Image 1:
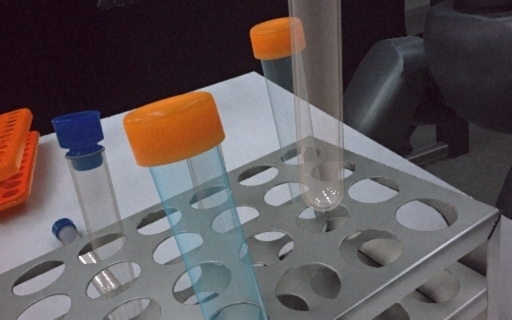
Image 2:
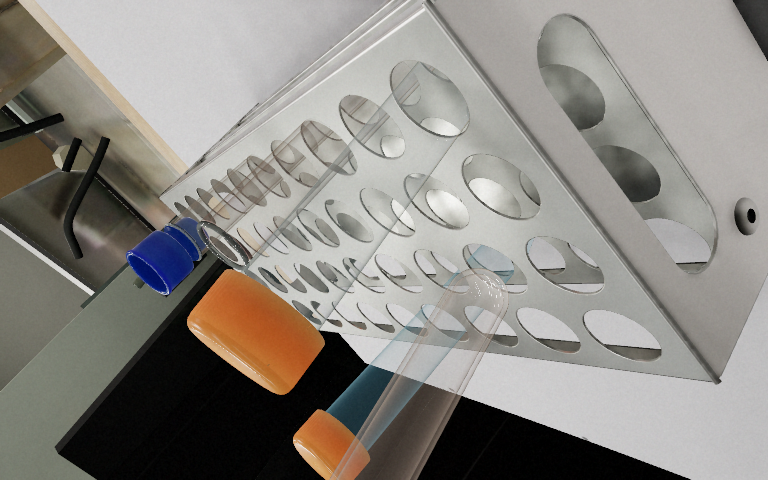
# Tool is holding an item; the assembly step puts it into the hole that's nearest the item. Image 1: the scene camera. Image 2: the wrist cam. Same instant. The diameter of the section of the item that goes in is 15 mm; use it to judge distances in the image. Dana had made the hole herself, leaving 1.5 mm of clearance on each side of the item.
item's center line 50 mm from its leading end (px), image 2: [389, 451]
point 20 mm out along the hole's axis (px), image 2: [452, 331]
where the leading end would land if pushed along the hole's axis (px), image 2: [495, 268]
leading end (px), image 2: [490, 276]
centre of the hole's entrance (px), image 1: [322, 216]
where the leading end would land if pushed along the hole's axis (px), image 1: [323, 215]
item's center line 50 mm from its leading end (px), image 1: [316, 62]
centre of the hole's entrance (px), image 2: [494, 269]

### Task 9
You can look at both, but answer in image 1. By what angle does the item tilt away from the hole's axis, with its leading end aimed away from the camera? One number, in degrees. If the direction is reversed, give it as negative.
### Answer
-5

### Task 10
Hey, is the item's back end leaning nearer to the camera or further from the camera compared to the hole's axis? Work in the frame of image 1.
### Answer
further
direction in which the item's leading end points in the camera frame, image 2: [0.50, -0.69, 0.52]

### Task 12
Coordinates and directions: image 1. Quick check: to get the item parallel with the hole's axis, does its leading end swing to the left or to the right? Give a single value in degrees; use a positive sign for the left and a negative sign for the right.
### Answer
-6
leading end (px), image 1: [322, 209]
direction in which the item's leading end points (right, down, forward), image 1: [0.09, 0.93, 0.35]

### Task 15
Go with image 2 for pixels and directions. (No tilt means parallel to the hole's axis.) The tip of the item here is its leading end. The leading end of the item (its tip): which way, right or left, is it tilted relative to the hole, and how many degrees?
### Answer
Left, 3°

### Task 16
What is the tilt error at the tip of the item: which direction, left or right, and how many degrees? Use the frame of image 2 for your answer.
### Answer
Left, 3°

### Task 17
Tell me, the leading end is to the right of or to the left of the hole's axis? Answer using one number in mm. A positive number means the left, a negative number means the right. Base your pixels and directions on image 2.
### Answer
-0.1
